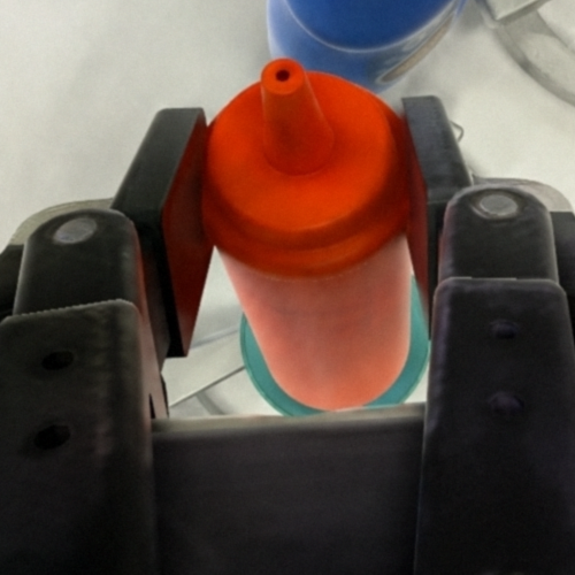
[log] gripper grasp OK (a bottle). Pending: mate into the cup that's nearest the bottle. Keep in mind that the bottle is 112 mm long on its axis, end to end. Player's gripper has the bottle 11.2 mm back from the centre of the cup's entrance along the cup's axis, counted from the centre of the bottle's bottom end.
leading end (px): (337, 339)
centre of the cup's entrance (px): (337, 334)
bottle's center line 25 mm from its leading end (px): (330, 303)
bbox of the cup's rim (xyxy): [245, 243, 428, 425]
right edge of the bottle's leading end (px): (409, 336)
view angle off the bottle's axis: 18 degrees
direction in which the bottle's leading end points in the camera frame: [-0.01, 0.44, 0.90]
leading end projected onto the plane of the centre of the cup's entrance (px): (336, 332)
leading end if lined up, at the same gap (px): (338, 341)
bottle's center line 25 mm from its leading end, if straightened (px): (339, 357)
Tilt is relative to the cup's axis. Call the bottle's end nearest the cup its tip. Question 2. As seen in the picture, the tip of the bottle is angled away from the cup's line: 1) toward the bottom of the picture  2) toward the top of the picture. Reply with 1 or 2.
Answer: 1
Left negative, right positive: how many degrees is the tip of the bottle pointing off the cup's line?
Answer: 4°
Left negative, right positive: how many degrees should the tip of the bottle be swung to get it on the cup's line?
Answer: -4°
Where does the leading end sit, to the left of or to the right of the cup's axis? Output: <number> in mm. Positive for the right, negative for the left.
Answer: -0.3
